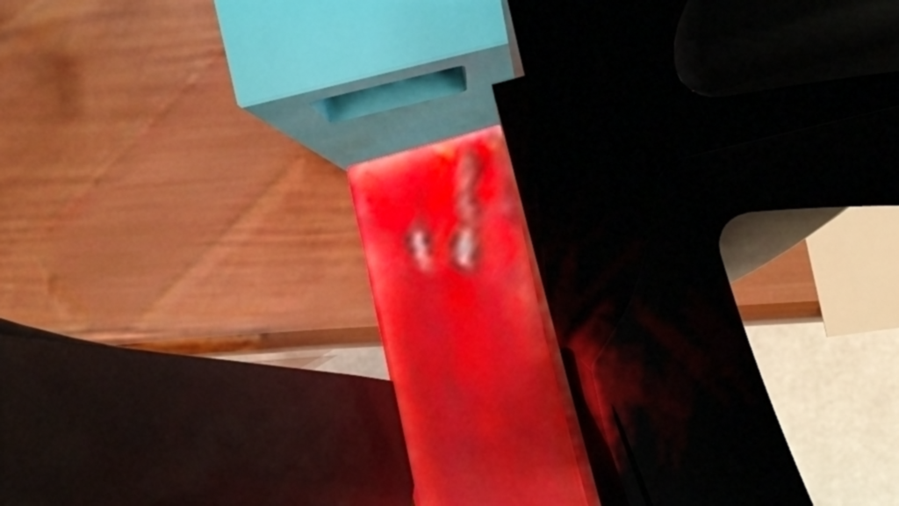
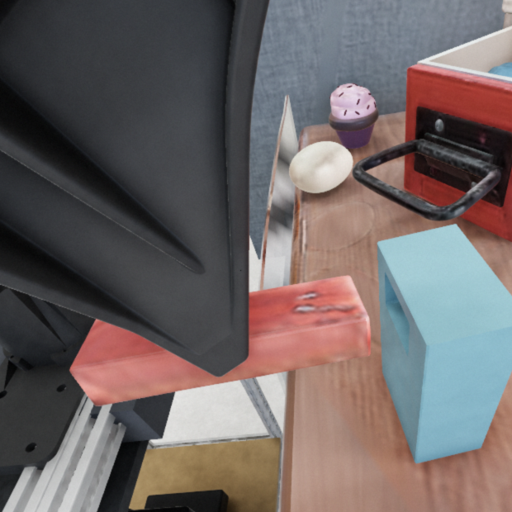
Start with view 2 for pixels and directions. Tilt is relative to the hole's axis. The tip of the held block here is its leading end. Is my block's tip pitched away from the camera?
Yes.
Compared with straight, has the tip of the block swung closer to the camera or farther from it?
farther
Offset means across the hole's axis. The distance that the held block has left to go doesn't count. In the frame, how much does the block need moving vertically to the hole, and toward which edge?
2.6 mm, toward the bottom edge
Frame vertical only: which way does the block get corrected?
Toward the bottom
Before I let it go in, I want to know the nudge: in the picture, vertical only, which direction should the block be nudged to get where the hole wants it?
Down
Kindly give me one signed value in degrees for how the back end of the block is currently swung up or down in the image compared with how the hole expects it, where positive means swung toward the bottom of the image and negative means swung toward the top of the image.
-3°
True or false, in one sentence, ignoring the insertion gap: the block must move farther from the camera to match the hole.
True, it must move farther from the camera.
